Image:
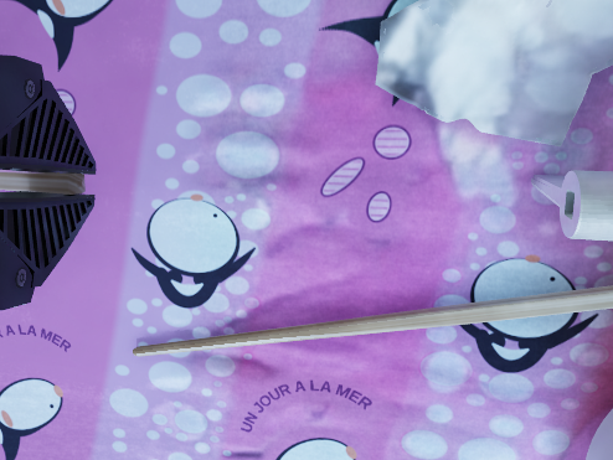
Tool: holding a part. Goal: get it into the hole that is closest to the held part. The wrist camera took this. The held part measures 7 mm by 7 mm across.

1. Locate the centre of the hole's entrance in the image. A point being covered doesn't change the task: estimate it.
(569, 204)
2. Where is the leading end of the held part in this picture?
(80, 184)
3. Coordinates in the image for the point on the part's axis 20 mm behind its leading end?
(44, 182)
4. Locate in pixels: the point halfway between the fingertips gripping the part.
(56, 182)
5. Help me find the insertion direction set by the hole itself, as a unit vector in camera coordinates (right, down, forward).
[0.98, 0.04, -0.19]
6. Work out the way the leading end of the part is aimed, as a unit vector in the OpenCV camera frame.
[0.83, 0.03, -0.55]
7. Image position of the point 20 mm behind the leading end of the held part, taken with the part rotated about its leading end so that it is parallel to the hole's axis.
(27, 181)
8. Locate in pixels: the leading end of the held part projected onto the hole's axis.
(93, 182)
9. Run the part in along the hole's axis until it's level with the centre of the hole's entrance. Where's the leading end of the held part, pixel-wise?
(579, 207)
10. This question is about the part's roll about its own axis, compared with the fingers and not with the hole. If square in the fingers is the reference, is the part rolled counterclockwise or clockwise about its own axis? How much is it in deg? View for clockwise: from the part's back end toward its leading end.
Can't tell exactly from this view: somewhere between 25.0° clockwise and 3.0° counterclockwise. A closer look or another angle would help.
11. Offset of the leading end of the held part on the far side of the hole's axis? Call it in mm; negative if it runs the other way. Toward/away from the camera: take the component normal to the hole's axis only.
-9.1
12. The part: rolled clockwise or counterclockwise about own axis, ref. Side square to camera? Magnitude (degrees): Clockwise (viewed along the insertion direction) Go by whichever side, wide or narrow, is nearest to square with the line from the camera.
Hard to tell from this view: probably between 12.0° clockwise and 17.0° counterclockwise. A closer look or another angle would help.
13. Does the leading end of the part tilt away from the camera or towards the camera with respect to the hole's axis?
towards
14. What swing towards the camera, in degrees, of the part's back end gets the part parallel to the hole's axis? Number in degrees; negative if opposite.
22.8
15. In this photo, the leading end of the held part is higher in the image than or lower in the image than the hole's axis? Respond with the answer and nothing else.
lower
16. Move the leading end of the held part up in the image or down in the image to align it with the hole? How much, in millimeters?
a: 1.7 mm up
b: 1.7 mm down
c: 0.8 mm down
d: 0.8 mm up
d
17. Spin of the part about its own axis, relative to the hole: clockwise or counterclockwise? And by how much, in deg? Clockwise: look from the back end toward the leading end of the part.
Unclear from this view: probably between 17.0° clockwise and 12.0° counterclockwise. A closer look or another angle would help.
